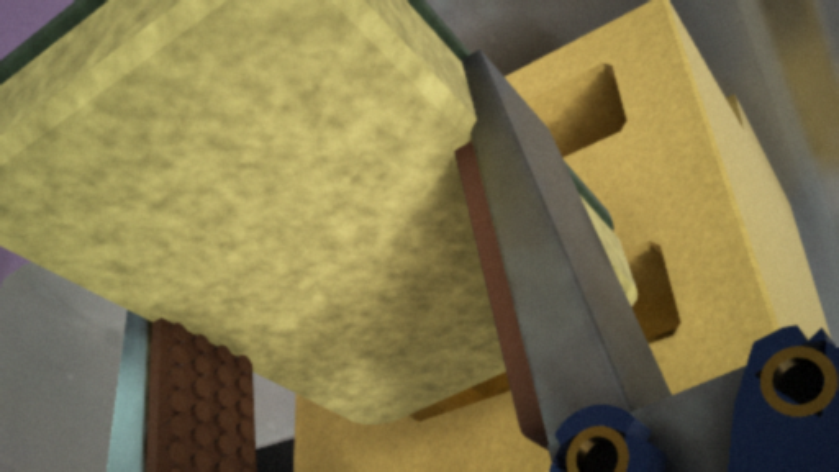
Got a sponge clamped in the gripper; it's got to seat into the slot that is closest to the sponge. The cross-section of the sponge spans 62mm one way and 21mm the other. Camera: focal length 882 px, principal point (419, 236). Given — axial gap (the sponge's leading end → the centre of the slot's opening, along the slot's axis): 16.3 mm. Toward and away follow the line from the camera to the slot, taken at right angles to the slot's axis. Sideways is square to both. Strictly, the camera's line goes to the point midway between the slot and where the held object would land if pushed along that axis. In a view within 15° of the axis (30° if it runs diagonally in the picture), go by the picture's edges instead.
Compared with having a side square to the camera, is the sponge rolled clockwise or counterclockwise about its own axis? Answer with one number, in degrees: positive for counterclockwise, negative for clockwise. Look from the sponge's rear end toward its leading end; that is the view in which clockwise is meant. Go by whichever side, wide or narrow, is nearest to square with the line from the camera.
-34
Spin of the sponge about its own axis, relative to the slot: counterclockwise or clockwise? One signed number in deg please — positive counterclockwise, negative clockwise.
5
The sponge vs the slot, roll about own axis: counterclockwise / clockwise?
counterclockwise
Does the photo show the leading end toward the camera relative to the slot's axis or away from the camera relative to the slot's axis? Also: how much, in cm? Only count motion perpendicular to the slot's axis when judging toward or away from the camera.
toward, 0.5 cm
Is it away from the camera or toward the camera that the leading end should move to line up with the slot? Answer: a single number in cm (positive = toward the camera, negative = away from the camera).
-0.5
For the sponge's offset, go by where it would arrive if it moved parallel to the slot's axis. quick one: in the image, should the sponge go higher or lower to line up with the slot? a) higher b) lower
a
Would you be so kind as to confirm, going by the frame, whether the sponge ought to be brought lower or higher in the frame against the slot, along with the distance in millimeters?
Higher, 4 mm
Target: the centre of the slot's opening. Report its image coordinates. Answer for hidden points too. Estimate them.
(529, 334)
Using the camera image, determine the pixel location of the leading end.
(491, 332)
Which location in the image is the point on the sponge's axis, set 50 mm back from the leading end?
(329, 211)
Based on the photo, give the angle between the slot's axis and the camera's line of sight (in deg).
37°
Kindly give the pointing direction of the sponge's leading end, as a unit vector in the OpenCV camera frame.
[0.56, 0.45, 0.70]
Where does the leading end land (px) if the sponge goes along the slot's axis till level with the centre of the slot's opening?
(531, 362)
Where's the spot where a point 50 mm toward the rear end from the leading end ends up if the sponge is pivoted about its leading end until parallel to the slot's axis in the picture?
(328, 209)
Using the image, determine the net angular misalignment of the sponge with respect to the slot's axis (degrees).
1°
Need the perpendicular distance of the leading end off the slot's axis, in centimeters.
0.6 cm
